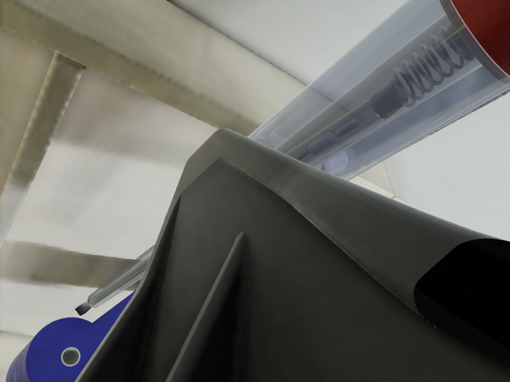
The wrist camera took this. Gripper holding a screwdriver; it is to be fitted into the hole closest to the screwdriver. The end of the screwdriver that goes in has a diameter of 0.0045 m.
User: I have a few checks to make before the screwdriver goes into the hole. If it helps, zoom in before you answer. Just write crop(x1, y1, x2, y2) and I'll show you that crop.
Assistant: crop(10, 252, 140, 382)
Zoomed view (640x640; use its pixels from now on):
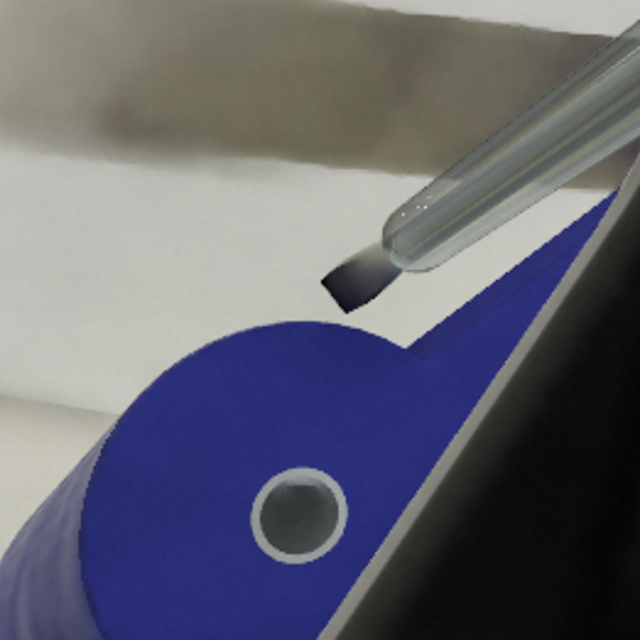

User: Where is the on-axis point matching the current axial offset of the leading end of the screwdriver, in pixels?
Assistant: [392, 439]

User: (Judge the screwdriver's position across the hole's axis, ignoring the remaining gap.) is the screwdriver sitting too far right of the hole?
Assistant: no

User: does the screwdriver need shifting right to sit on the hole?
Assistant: yes

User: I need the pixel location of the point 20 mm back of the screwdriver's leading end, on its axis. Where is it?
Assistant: [449, 214]

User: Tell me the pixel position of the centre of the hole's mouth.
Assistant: [299, 515]

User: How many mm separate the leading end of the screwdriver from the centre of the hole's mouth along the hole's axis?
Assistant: 20.0 mm

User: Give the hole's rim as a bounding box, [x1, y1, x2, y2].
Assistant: [260, 476, 338, 554]

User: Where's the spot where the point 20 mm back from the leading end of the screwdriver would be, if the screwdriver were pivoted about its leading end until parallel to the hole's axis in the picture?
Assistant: [440, 191]

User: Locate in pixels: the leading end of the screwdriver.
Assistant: [335, 295]

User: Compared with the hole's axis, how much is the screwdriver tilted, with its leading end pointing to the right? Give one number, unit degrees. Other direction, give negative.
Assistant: -2

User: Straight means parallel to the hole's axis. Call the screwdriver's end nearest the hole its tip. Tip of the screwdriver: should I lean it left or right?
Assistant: Right.

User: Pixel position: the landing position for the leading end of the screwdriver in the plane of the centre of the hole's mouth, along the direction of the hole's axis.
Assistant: [249, 382]

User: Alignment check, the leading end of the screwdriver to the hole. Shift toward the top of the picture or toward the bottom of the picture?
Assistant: Down

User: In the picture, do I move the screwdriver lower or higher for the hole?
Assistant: Move it lower in the picture.

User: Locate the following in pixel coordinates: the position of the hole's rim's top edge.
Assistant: [309, 476]

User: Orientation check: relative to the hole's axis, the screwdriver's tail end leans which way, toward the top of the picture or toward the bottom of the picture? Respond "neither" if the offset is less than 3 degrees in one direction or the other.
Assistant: Down

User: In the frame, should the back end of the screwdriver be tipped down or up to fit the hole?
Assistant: up
